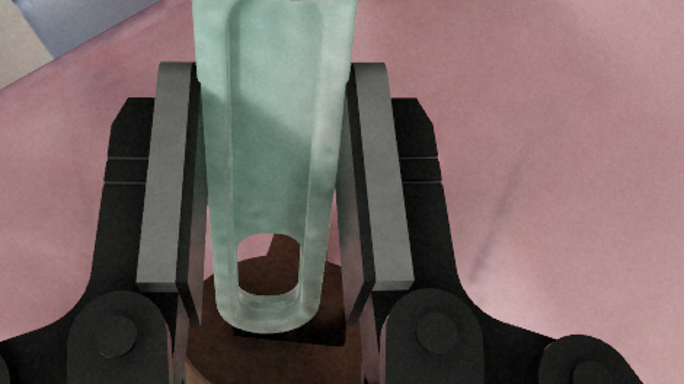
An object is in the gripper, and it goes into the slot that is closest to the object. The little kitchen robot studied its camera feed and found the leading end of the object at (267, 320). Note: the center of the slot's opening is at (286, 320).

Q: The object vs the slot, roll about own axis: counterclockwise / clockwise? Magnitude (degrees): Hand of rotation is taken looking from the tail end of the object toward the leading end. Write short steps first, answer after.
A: Across its leading end, its midline runs from (241, 320) to (293, 320)
Matched to the slot, that would run from (241, 317) to (292, 323)
So it's rolled about 8° counterclockwise
Final answer: counterclockwise, 8°

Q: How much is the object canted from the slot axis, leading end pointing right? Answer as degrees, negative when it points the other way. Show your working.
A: Leading end at (267, 320)
50 mm back along its center line: (271, 141)
If it were straight, that would be at (271, 115)
The difference has a component of 1.1 px right
At about 5.68 px/mm, that's 1.1 / 5.68 = 0.2 mm
Its tail end leans asin(0.2 / 50) = 0° that way
Final answer: 0

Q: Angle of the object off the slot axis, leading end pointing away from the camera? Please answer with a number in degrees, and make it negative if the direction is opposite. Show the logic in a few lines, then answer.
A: Leading end at (267, 320)
50 mm back along its center line: (271, 141)
If it were straight, that would be at (271, 115)
The difference has a component of 23.0 px towards the camera
At about 2.64 px/mm, that's 23.0 / 2.64 = 8.7 mm
Its tail end leans asin(8.7 / 50) = 10° that way, so its leading end points away from the camera
Final answer: 10

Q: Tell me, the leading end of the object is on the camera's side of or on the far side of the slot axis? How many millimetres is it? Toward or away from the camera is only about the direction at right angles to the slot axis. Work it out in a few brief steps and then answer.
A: Leading end at (267, 320), slot at (286, 320)
Gap along the axis ≈ 1.8 mm
Pushed straight in, it lands at (267, 326)
Its miss has a component of 6.8 px towards the camera
Scale that way ≈ 3.25 px/mm
Offset = 6.8 / 3.25 = 2.1 mm
Final answer: camera's side, 2.1 mm
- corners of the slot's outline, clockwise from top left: (233, 295), (347, 307), (345, 347), (222, 334)
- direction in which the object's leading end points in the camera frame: [-0.03, 0.77, 0.63]
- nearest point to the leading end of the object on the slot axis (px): (287, 314)
